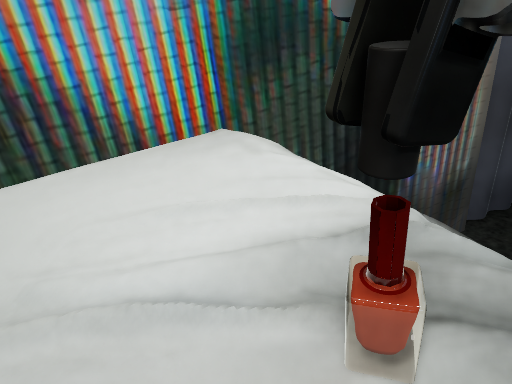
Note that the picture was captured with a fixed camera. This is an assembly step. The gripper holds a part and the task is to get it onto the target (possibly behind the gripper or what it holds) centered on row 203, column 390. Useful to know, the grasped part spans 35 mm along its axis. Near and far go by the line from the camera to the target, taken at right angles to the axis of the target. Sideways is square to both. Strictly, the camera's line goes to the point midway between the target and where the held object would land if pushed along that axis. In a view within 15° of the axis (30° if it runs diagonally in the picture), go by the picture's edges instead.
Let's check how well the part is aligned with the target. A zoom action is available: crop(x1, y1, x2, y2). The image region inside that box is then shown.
crop(230, 30, 480, 280)
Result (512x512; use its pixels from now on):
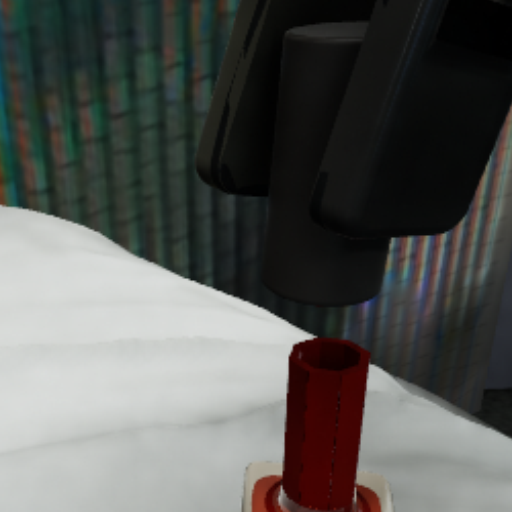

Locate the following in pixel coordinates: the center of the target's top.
[329, 355]

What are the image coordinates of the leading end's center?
[319, 281]

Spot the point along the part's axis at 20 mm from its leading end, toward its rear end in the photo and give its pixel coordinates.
[338, 146]

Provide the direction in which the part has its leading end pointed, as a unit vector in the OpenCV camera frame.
[0.06, 0.87, 0.49]

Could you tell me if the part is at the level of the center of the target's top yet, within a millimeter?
No

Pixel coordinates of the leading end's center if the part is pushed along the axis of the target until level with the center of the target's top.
[313, 369]

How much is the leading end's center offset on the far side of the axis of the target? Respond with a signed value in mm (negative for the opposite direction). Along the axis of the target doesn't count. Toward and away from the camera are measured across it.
-4.9

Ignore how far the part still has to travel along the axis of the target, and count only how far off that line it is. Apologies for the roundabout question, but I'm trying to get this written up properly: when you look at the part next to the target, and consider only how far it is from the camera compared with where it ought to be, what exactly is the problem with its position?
It's too close to the camera

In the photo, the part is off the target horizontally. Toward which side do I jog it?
The right side

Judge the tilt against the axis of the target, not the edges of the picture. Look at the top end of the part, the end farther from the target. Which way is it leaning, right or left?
Right

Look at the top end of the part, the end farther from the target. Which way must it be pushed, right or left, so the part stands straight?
Left

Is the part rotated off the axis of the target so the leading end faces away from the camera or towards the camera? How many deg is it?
1° away

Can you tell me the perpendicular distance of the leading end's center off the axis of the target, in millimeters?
5.4
